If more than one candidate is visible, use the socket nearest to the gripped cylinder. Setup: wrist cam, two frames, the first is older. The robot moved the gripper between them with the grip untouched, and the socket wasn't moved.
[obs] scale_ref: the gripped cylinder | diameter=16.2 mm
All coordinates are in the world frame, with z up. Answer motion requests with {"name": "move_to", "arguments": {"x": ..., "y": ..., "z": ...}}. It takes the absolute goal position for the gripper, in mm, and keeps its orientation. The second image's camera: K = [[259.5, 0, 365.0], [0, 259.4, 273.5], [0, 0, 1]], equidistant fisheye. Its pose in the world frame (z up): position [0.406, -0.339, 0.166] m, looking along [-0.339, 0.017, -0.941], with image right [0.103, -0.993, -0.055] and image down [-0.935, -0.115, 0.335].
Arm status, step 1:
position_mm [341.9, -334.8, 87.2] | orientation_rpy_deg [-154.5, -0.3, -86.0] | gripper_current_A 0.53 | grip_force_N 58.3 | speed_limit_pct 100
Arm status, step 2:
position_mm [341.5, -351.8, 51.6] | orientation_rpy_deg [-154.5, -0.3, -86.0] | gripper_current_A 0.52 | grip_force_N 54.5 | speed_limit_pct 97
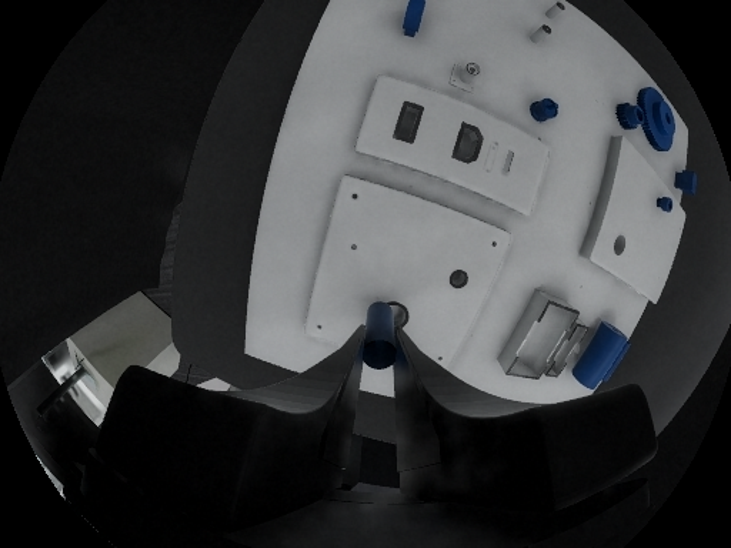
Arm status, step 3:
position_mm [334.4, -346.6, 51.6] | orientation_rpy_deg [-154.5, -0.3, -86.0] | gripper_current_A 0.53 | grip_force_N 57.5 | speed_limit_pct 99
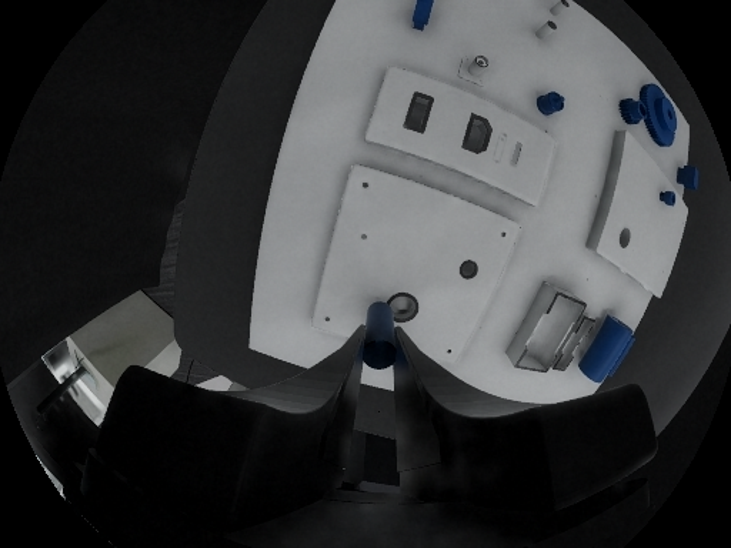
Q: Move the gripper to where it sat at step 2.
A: {"name": "move_to", "arguments": {"x": 341.5, "y": -351.8, "z": 51.6}}

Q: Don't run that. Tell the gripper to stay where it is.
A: {"name": "move_to", "arguments": {"x": 334.4, "y": -346.6, "z": 51.6}}
